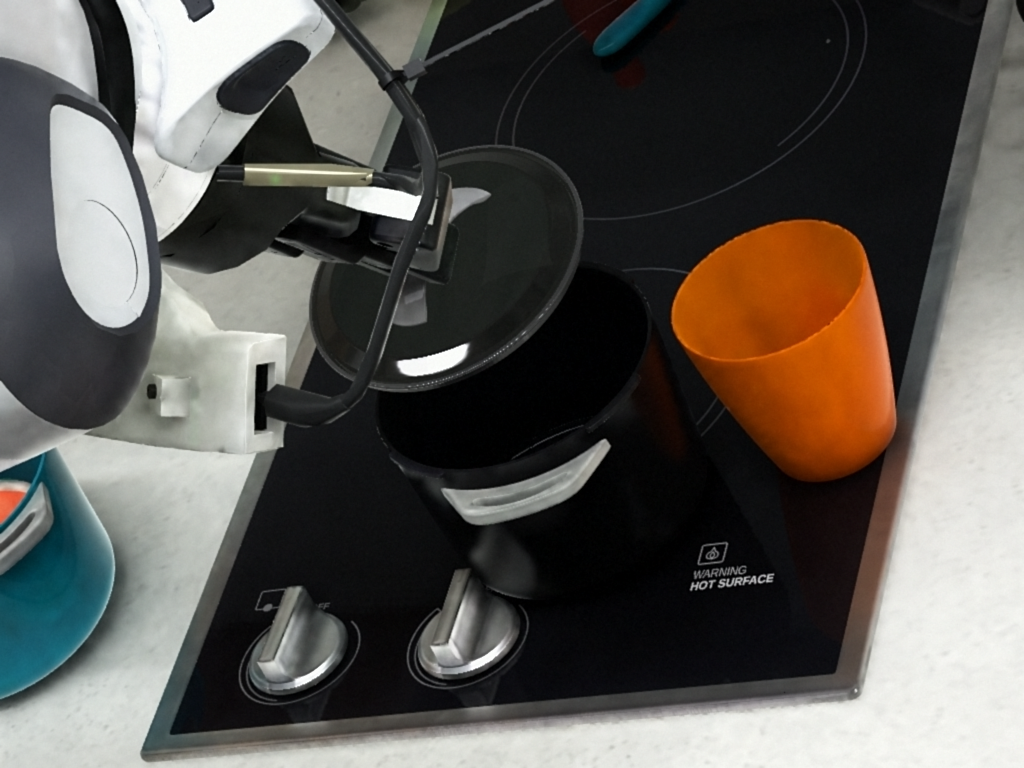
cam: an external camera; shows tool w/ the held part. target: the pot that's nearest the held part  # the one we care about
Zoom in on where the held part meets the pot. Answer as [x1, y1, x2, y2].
[240, 0, 820, 580]
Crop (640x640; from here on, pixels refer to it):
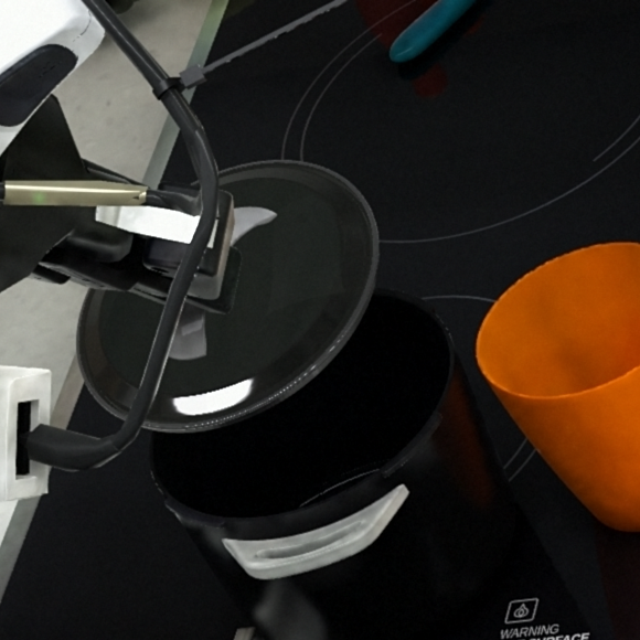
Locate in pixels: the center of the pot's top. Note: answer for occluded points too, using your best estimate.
[300, 403]
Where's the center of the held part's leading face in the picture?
[230, 300]
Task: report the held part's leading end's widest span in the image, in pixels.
325 px
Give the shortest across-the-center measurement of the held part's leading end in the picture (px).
218 px
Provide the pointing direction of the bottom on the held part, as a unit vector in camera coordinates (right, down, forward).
[0.42, 0.58, 0.70]
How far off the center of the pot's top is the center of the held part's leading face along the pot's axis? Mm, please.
54.5 mm
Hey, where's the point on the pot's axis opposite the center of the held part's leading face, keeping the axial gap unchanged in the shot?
[240, 287]
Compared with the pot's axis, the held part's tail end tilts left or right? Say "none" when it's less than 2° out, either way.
Left
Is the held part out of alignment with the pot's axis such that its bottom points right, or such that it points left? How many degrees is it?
Right, 6°
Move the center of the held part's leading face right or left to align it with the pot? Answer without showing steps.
Right
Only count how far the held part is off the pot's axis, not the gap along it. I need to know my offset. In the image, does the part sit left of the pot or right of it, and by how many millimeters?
Left of it, 4.7 mm
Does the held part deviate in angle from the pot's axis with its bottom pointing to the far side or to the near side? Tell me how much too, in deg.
Far side, 8°
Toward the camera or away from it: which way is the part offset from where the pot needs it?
Toward
